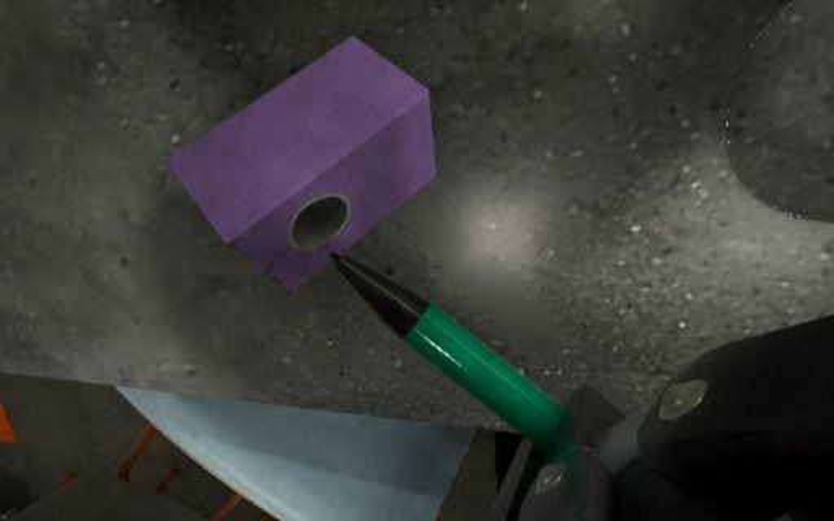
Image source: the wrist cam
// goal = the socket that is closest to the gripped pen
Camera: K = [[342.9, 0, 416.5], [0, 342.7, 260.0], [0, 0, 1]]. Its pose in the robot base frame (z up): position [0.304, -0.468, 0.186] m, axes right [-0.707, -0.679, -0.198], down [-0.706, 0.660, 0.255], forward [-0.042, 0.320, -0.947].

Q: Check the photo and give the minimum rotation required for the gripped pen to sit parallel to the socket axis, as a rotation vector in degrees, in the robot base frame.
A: [-3, 19, 0]

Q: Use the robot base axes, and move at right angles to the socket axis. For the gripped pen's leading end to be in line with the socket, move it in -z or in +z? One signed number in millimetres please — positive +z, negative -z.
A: -1

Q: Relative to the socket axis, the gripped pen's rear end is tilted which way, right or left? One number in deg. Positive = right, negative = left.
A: +10

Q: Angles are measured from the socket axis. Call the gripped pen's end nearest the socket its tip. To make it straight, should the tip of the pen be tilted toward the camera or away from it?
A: The tip should be tilted 17° away from the camera.

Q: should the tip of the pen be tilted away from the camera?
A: yes

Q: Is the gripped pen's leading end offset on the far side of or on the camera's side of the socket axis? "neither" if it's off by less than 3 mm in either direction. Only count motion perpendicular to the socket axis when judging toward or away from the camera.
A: neither

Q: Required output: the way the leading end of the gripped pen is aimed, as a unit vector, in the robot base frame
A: [0.99, 0.14, -0.04]

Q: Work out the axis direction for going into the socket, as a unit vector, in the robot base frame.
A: [0.92, 0.13, -0.37]
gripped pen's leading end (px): (330, 253)
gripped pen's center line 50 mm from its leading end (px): (509, 394)
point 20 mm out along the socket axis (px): (373, 280)
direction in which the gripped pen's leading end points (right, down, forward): [-0.79, -0.61, 0.04]

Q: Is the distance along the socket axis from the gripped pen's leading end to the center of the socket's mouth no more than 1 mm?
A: no
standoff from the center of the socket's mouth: 8 mm
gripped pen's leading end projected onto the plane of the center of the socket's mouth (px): (311, 231)
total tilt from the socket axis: 20°
